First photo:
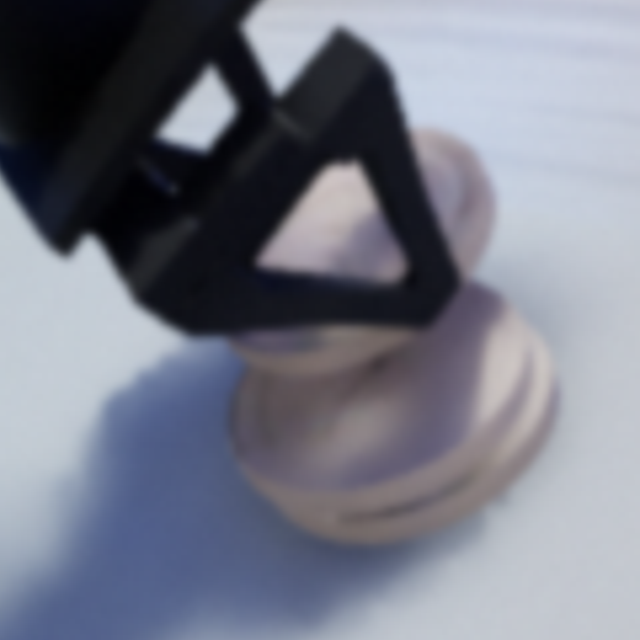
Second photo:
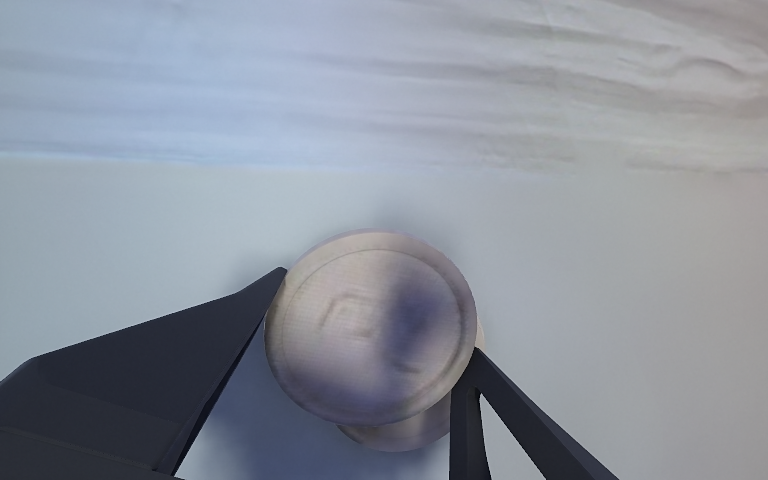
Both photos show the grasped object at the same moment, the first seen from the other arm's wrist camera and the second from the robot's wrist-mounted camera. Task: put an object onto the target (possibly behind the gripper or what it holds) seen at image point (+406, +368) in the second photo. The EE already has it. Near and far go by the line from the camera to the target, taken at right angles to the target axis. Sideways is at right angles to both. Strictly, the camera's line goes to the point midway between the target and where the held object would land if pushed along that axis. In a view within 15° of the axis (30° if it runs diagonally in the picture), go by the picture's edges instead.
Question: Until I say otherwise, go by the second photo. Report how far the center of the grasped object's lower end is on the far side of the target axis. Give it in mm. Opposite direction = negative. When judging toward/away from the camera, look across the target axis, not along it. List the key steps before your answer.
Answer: The second photo: leading end at (373, 326), target at (406, 368)
The first photo: leading end at (357, 256), target at (373, 373)
Let g be the gap along the axis, d the offset away from the second photo's camera, and s the offset to the right in the second photo
s ≈ -3.8 mm
In the second photo it looks -19.9 mm out along the axis: 0.5 g + 0.87 d + 0.02 s = -19.9
In the first photo it looks 29.2 mm out along the axis: 0.8 g - 0.57 d - 0.21 s = 29.2
Solving: g = 13.7 mm, d = -30.6 mm
So: -30.6
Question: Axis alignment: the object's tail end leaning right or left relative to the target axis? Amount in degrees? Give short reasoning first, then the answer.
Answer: Leading end at (373, 326)
10 mm back along its center line: (375, 339)
If it were straight, that would be at (377, 335)
The difference has a component of 3.7 px left
At about 2.8 px/mm, that's 3.7 / 2.8 = 1.3 mm
Its tail end leans asin(1.3 / 10) = 7° that way, so its leading end points right
So: left, 7°
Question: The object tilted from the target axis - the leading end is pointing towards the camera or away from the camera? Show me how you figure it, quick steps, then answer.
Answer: Leading end at (373, 326)
10 mm back along its center line: (375, 339)
If it were straight, that would be at (377, 335)
The difference has a component of 2.9 px away from the camera
At about 2.63 px/mm, that's 2.9 / 2.63 = 1.1 mm
Its tail end leans asin(1.1 / 10) = 6° that way, so its leading end points towards the camera
So: towards
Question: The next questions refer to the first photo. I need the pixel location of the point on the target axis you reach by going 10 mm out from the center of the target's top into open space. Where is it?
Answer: (361, 342)
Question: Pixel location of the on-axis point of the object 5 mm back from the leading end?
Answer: (348, 242)
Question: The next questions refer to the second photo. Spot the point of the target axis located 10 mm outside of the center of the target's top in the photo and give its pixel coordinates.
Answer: (413, 379)
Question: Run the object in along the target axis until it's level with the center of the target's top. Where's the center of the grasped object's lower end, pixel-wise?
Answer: (367, 315)
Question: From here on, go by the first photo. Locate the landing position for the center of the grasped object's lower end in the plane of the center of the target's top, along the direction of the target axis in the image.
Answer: (372, 297)
